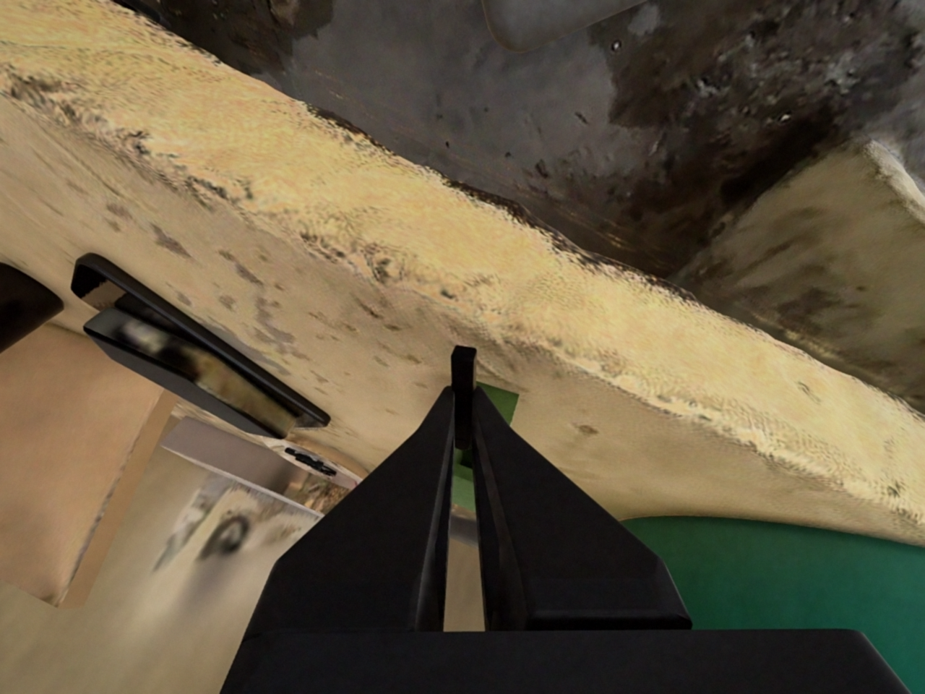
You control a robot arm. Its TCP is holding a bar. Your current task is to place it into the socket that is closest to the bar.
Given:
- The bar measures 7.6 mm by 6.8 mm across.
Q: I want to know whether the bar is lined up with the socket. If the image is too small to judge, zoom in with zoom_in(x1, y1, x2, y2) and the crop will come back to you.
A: zoom_in(420, 390, 520, 490)
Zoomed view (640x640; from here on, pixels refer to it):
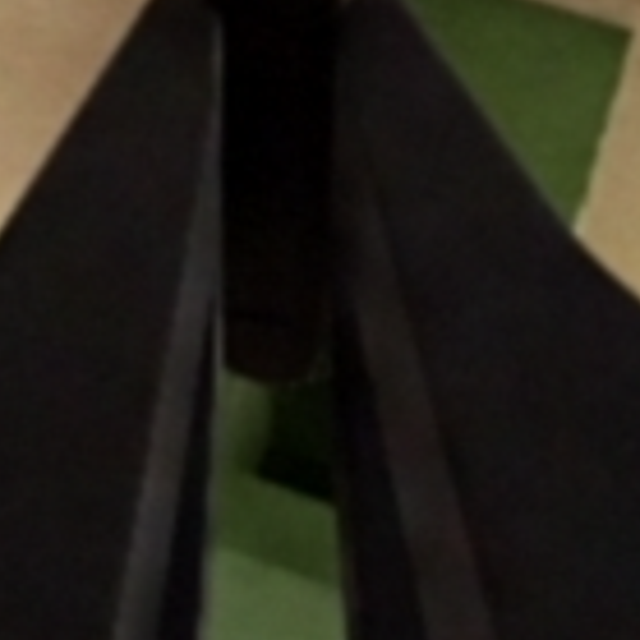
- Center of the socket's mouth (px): (327, 408)
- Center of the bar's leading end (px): (281, 341)
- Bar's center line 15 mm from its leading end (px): (281, 185)
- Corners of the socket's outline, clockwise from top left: (269, 296), (445, 359), (390, 528), (206, 459)
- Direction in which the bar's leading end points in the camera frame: [0.00, 0.76, 0.65]
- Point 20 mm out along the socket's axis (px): (336, 283)
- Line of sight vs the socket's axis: 20°
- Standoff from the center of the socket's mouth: 11.9 mm
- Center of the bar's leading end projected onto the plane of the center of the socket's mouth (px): (280, 412)
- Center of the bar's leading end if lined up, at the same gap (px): (332, 337)
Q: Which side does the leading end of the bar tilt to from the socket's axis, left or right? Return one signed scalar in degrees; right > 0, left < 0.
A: +1
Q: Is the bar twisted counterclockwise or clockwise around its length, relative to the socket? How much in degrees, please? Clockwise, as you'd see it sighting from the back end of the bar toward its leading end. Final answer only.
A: 6° counterclockwise
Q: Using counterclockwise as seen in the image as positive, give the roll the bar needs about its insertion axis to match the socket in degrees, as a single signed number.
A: -6
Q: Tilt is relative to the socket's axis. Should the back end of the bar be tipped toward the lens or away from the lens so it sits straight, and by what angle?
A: Toward the lens, 12°
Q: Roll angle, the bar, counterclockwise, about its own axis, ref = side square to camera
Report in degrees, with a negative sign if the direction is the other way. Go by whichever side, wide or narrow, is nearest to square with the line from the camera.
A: -14
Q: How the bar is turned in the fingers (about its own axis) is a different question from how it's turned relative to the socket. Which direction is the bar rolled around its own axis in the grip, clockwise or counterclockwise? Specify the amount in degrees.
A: 15° clockwise
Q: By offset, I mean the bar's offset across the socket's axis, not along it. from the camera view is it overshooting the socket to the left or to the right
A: to the left
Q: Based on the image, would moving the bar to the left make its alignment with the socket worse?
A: Yes
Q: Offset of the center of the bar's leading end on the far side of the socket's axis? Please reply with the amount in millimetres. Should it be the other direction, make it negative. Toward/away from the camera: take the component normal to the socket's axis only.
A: -0.4
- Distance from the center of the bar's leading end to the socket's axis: 3.1 mm
